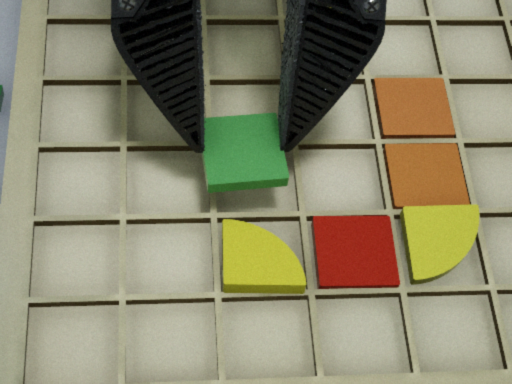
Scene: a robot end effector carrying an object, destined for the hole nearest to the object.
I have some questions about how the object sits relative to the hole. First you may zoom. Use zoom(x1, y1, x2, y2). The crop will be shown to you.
zoom(140, 40, 360, 260)
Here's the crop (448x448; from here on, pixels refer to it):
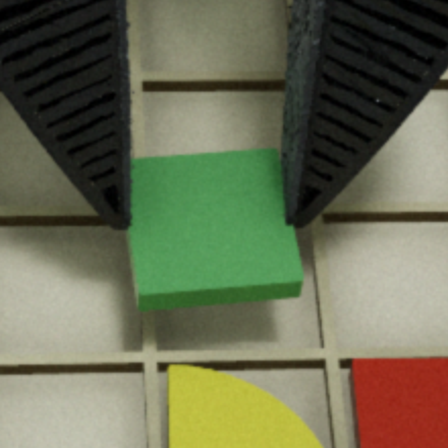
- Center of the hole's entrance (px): x=235, y=280
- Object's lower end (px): x=208, y=236
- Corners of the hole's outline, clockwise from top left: x=148, y=213, x=310, y=212, x=325, y=349, x=155, y=351
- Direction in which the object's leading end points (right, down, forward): [-0.08, 0.53, 0.84]
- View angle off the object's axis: 35 deg
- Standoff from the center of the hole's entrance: 14.9 mm
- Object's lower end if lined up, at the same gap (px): x=242, y=229
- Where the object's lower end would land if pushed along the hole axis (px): x=201, y=287
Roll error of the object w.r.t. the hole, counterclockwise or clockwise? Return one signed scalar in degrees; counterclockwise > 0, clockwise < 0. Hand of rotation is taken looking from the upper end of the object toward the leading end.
+5
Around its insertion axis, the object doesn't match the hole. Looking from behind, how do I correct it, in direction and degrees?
Clockwise by 5°
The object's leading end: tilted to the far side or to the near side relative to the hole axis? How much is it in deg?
Far side, 1 deg
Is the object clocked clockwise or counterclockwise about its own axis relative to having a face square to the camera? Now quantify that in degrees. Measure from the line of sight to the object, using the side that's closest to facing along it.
Counterclockwise, 15 deg
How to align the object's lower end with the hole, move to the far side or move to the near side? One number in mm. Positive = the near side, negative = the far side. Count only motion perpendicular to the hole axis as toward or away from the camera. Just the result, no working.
-2.3
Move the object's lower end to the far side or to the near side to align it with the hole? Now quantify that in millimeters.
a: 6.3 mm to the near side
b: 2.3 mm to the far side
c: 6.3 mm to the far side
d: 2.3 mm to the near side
b
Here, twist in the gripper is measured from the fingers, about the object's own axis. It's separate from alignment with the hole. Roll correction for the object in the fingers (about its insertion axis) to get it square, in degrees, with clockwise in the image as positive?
5°
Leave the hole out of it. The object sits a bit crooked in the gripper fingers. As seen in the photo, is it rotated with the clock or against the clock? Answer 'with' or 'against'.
against
